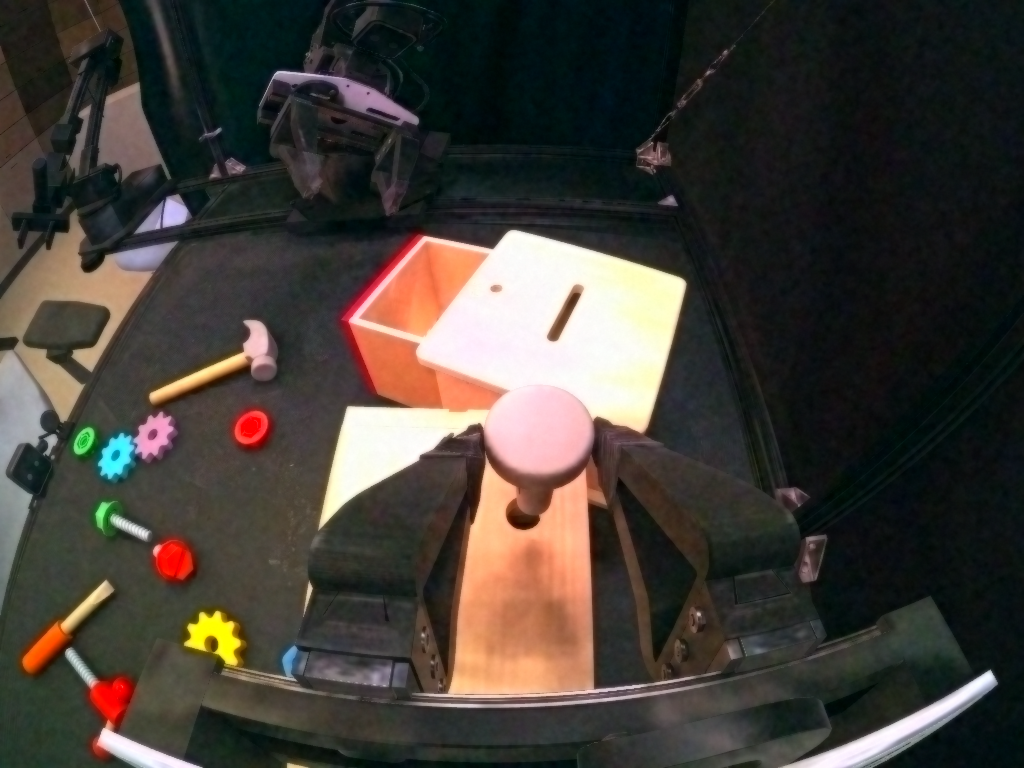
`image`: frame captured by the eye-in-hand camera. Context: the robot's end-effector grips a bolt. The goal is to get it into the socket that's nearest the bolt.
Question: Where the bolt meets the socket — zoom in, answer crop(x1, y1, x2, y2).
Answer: crop(450, 440, 600, 590)
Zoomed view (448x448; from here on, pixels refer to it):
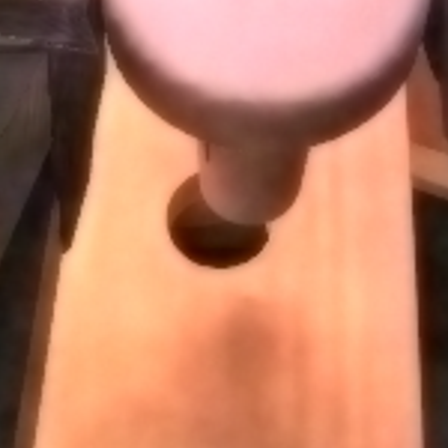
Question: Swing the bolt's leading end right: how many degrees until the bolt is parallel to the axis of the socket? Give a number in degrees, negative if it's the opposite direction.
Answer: 0
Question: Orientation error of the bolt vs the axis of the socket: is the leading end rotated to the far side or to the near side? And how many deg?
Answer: near side, 1 degree
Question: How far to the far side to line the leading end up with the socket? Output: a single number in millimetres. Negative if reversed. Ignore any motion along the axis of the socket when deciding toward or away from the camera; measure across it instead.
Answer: 4.1
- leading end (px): (250, 179)
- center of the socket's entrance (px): (220, 218)
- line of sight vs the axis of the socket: 21 degrees
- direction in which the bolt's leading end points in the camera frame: [0.01, 0.61, 0.79]
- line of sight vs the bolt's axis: 23 degrees
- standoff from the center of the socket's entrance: 26.2 mm
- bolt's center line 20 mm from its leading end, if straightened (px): (256, 116)
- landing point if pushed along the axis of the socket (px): (243, 244)
